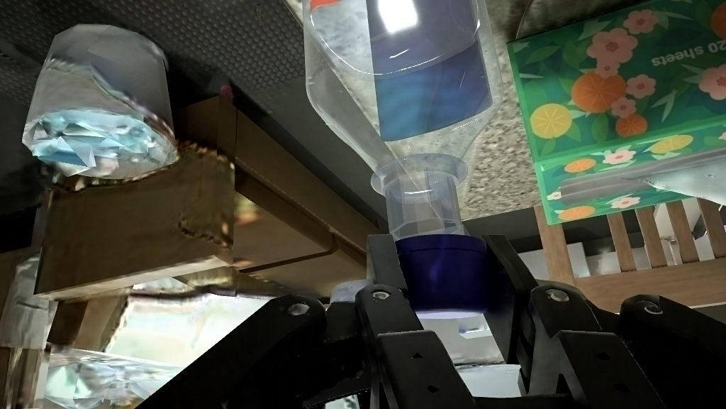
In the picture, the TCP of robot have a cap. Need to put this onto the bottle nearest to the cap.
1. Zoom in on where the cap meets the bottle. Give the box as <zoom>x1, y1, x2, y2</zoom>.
<zoom>340, 150, 520, 330</zoom>
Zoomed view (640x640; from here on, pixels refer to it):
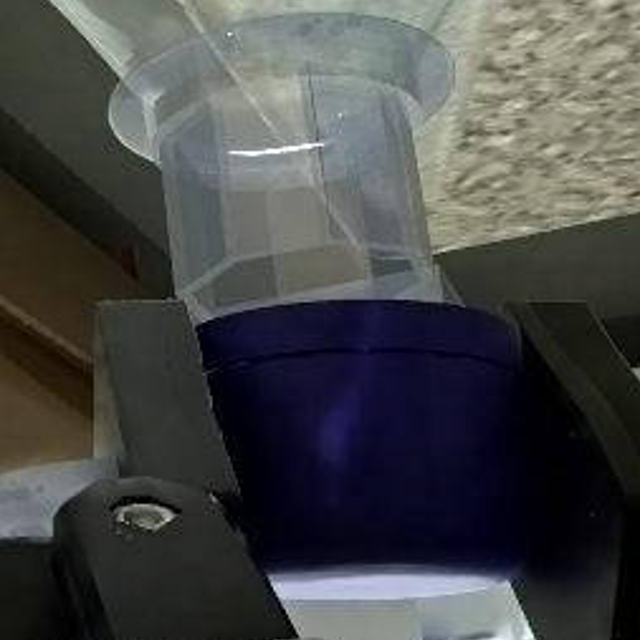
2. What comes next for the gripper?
Swing the cap's rear end 5° to the right and 5° toward the viewer, pivoting on its leading end. Shift the cap 2.8 mm to the left and 7.3 mm away from the viewer. Then guide it straight on.
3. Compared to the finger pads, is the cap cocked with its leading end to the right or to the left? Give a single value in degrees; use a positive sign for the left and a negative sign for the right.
-1
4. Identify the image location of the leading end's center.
(346, 341)
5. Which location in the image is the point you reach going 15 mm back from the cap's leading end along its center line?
(353, 517)
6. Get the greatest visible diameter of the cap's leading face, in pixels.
346
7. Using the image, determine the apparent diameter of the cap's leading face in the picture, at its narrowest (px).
80
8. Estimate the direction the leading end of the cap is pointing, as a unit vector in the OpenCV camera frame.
[0.00, -0.95, 0.31]
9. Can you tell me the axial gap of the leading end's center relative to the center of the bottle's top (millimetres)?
7.9
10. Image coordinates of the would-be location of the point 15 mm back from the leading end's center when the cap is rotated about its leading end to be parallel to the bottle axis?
(370, 513)
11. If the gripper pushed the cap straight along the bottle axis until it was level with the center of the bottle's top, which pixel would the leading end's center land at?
(333, 255)
